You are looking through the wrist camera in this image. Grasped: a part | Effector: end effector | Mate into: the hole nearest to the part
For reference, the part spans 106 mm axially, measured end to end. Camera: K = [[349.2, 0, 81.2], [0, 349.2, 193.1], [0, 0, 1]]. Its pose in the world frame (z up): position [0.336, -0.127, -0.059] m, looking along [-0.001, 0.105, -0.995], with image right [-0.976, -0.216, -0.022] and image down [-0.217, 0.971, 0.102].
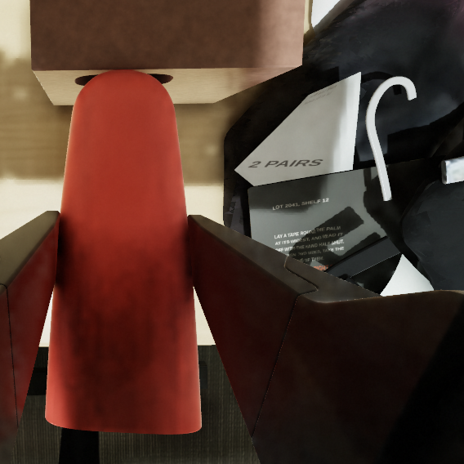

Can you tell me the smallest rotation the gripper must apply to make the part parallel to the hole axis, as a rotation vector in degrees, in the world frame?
[-20, -5, 2]
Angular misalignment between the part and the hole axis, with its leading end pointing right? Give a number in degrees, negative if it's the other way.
0
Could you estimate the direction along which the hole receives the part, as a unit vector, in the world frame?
[0.23, -0.97, 0.00]
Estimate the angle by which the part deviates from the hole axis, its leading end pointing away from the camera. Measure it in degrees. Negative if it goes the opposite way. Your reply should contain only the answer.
+20
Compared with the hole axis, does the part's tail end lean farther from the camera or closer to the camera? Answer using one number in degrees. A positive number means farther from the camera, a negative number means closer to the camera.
-20
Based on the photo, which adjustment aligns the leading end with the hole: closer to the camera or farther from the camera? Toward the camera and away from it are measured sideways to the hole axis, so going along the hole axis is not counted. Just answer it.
Farther
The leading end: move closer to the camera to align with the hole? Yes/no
No
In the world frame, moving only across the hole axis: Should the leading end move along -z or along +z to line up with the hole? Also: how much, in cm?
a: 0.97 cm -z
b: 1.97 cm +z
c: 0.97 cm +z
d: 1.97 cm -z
a
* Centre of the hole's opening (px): (123, 80)
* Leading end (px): (122, 78)
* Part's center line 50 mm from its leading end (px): (122, 219)
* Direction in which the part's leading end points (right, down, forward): [0.03, -0.97, 0.25]
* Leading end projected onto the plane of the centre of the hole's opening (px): (122, 74)
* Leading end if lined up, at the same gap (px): (123, 84)
